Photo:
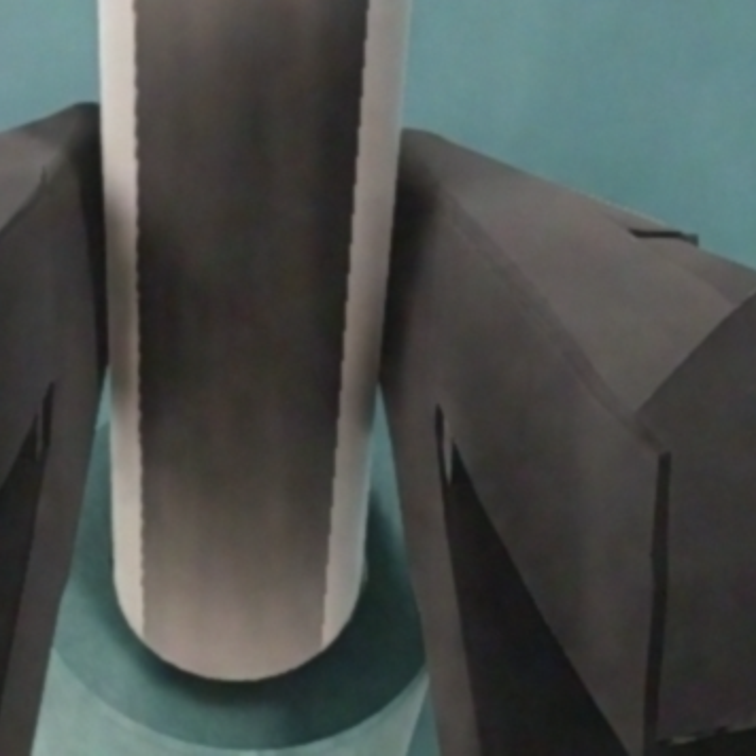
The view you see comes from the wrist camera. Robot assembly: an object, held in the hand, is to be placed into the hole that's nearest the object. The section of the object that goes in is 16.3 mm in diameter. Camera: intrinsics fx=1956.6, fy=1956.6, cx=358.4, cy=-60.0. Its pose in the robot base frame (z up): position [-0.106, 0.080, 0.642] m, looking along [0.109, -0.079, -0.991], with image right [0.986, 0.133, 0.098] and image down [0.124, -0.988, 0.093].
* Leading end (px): x=237, y=585
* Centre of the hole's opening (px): x=239, y=555
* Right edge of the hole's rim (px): x=366, y=582
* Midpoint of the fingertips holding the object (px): x=248, y=262
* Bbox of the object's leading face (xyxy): [116, 488, 358, 691]
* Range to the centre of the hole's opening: 14.1 cm
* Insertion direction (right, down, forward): [-0.16, 0.80, 0.58]
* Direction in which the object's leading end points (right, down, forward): [-0.06, 0.82, 0.58]
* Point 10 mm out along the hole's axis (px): x=259, y=461
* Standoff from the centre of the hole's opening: 2.9 mm
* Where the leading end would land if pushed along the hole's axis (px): x=232, y=612
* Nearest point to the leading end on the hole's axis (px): x=245, y=528
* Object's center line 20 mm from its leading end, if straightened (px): x=280, y=381
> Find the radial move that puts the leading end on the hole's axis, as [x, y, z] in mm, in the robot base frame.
[0.4, 2.3, -3.9]
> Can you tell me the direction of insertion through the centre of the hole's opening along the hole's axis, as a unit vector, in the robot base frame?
[0.00, -0.86, -0.51]
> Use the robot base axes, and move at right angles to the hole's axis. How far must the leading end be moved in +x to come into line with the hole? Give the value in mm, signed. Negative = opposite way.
0.4
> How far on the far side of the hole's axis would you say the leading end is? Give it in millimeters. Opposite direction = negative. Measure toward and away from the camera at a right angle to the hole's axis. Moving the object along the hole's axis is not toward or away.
-4.5
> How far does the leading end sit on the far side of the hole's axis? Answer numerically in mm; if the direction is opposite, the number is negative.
-4.5
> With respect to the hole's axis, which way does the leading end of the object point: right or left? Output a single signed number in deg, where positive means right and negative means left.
6
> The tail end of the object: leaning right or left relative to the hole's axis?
Left
